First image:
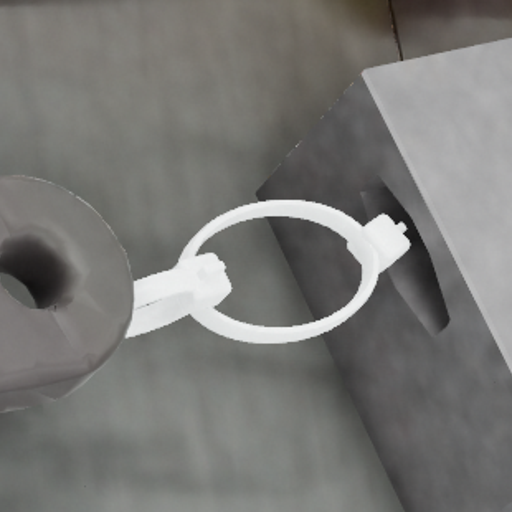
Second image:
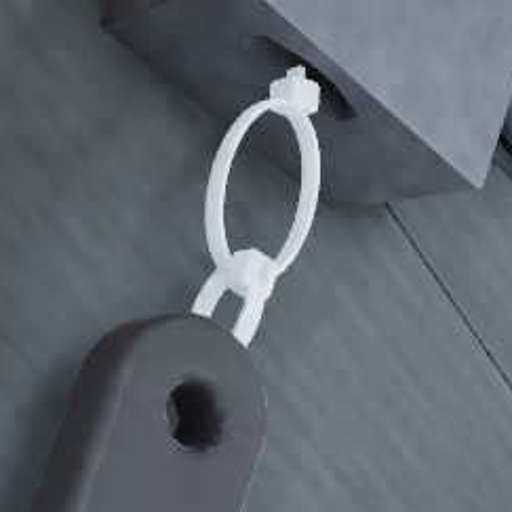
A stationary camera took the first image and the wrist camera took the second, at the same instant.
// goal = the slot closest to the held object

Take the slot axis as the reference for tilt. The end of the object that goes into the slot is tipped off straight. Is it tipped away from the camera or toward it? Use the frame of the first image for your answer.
away

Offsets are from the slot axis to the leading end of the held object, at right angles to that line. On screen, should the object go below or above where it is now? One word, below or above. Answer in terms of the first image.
below

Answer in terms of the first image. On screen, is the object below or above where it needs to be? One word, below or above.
above

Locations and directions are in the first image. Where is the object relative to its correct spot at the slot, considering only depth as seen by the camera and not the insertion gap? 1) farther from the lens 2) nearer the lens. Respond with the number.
2

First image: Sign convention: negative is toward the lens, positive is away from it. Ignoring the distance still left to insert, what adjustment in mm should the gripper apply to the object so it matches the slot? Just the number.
0.9
